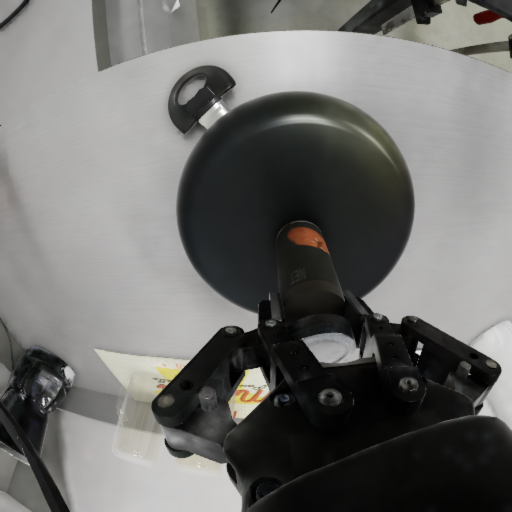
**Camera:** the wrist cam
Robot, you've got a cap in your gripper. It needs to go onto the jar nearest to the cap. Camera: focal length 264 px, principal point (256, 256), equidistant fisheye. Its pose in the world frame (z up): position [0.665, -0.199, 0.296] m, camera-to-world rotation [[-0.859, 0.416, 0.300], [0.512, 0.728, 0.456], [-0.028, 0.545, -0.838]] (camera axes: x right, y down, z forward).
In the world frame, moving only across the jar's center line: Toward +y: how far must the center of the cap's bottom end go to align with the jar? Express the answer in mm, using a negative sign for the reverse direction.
-3

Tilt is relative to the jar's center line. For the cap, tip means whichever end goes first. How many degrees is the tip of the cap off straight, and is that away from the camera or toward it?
7°, toward the camera

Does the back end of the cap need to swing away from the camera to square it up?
No

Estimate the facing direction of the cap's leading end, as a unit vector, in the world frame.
[-0.02, -0.12, -0.99]

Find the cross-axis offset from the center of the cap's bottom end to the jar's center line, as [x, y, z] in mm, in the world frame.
[-1.7, -3.1, 0.0]

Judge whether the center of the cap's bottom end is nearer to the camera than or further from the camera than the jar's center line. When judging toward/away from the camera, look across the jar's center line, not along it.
Further

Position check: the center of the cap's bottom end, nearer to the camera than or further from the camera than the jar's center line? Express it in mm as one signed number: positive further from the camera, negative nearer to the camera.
+3

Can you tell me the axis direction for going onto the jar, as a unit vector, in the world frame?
[0.00, 0.00, -1.00]

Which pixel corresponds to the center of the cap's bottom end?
(316, 335)

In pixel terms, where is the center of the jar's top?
(314, 316)

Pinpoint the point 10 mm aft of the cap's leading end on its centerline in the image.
(319, 350)

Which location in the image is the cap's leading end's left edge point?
(281, 342)

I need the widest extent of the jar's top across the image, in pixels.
68

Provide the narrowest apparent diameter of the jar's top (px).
46

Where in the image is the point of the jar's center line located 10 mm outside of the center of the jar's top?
(316, 329)

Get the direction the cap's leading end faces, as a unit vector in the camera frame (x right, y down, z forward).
[-0.02, -0.64, 0.77]

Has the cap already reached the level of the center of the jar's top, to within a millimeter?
No

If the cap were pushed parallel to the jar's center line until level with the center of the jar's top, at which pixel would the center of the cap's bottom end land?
(313, 320)
